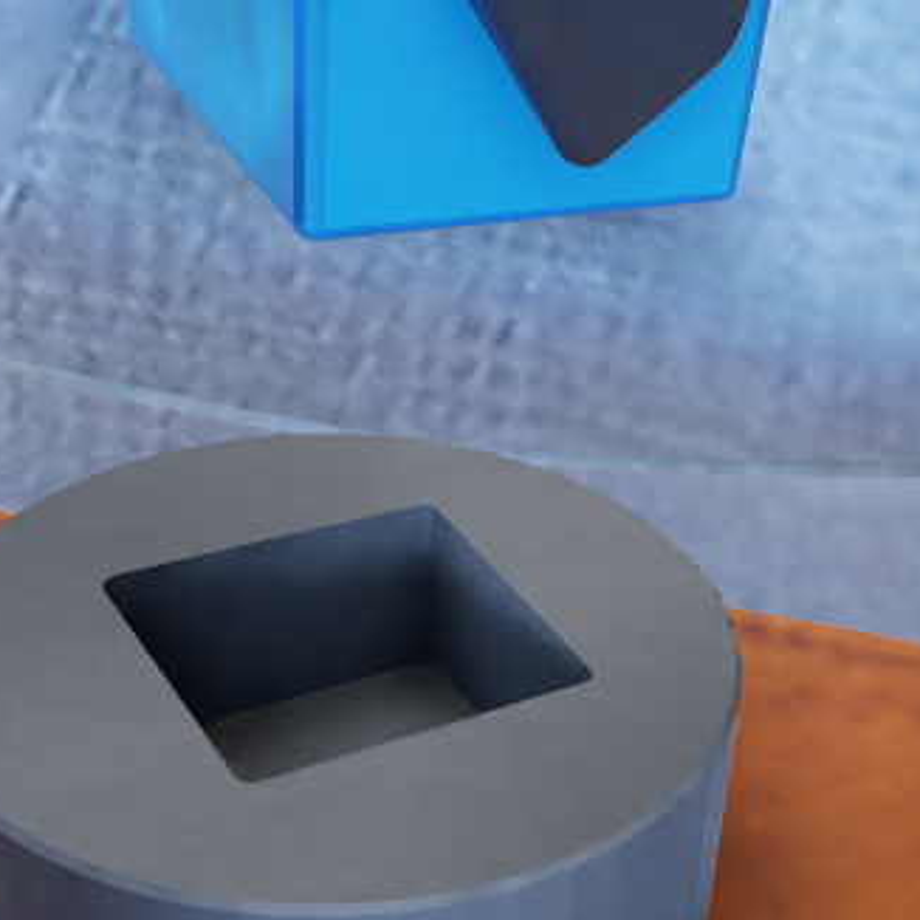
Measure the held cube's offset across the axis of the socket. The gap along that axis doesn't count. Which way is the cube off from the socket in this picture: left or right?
right
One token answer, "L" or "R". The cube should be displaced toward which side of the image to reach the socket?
L
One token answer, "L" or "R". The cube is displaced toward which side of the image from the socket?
R
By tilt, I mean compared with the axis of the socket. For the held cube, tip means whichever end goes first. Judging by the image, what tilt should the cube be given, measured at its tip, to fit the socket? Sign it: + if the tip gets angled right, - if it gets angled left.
2.9°
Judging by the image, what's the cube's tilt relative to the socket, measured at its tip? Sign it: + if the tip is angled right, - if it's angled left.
-2.9°
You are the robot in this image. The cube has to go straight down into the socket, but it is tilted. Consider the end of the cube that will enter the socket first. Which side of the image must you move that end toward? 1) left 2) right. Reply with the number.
2
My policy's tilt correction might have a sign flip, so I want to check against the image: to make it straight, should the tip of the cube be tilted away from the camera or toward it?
The tip should be tilted toward the camera.
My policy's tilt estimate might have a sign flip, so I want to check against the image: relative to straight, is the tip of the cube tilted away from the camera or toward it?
The tip is tilted away from the camera.
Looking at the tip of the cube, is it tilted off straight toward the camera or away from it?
Away
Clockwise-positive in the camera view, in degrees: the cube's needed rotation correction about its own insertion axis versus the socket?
-1.7°
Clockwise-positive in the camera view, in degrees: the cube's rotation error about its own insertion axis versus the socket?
1.7°
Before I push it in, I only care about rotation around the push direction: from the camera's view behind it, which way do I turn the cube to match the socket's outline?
Counterclockwise
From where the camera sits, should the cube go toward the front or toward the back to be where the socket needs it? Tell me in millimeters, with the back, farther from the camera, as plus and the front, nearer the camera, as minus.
+3.8 mm
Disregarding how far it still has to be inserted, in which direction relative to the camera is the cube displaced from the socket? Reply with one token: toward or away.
toward
